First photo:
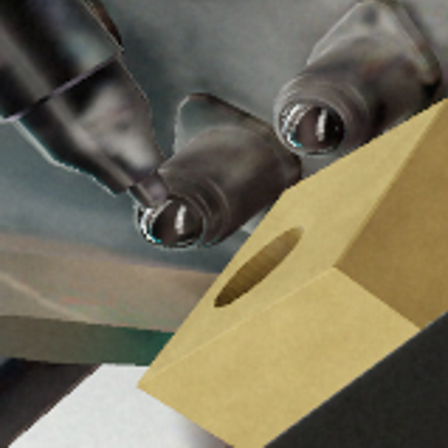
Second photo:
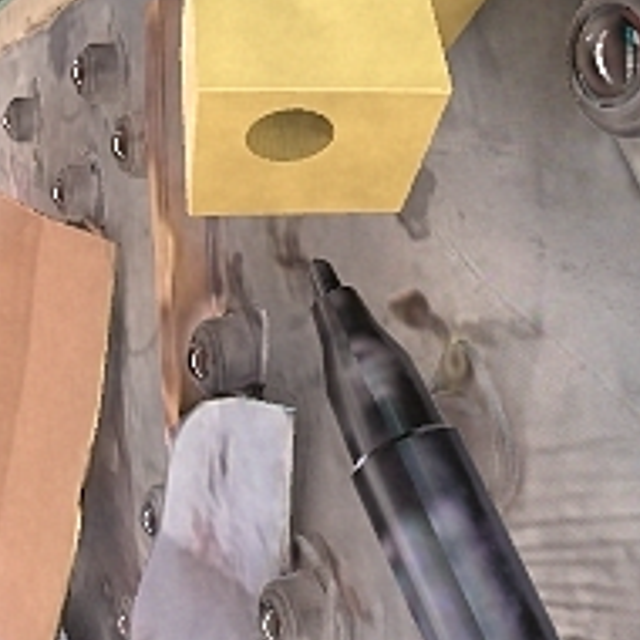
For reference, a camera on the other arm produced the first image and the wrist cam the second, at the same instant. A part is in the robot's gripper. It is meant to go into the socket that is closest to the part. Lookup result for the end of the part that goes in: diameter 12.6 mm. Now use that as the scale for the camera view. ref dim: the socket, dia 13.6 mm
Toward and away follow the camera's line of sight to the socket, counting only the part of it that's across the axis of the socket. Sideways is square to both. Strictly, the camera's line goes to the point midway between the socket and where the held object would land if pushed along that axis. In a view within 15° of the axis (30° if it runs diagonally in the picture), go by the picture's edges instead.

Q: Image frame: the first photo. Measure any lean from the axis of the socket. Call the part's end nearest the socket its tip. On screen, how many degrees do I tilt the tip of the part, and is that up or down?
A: 9°, up
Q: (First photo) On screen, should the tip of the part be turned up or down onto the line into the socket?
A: up
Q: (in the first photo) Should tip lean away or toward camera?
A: away
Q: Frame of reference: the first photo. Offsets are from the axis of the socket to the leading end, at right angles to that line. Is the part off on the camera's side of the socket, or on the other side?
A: the other side
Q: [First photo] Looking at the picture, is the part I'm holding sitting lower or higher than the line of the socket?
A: lower
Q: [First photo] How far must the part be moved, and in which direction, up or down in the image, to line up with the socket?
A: 0.7 mm up
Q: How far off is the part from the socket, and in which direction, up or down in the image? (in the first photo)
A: 0.7 mm down
